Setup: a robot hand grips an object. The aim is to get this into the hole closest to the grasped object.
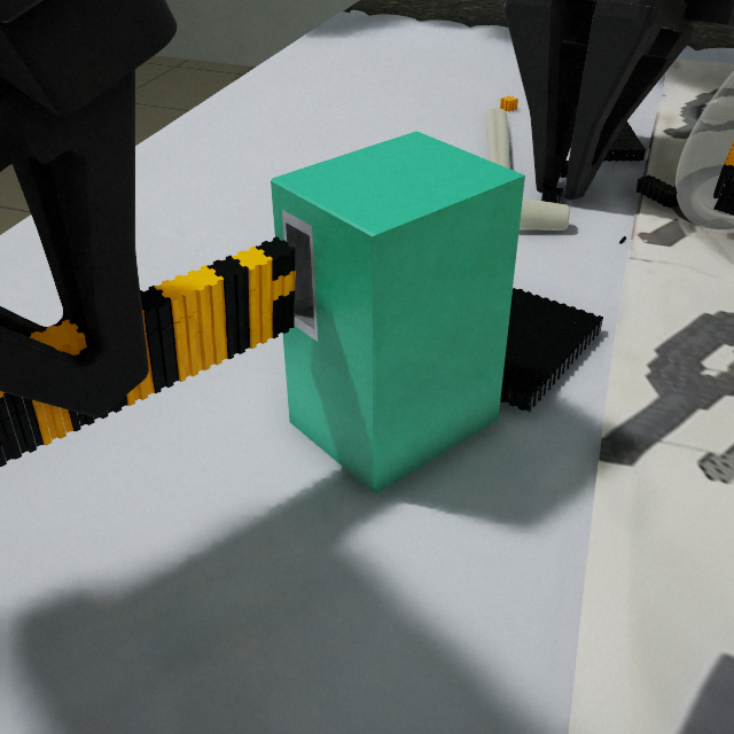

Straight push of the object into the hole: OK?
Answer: Not yet. Roll the object 8.5° counterclockwise, as seen from its tail end. Then guide it straight in.

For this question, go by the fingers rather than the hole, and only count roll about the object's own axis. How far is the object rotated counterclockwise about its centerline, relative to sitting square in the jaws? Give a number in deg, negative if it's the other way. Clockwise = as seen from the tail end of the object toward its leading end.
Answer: -7.8

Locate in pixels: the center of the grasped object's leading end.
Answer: x=287, y=282

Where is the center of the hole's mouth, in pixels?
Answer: x=300, y=277

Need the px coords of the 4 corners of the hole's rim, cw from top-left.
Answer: x=285, y=221, x=309, y=236, x=314, y=330, x=291, y=314

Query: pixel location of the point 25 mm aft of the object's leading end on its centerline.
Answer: x=195, y=322

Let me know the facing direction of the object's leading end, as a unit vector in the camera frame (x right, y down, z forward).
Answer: [0.76, -0.40, 0.51]

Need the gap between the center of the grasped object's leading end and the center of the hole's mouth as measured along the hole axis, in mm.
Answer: 4

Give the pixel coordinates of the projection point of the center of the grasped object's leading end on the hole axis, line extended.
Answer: x=287, y=282

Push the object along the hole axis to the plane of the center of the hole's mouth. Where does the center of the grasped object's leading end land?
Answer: x=300, y=277

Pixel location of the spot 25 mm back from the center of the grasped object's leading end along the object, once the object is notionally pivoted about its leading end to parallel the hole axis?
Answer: x=195, y=320
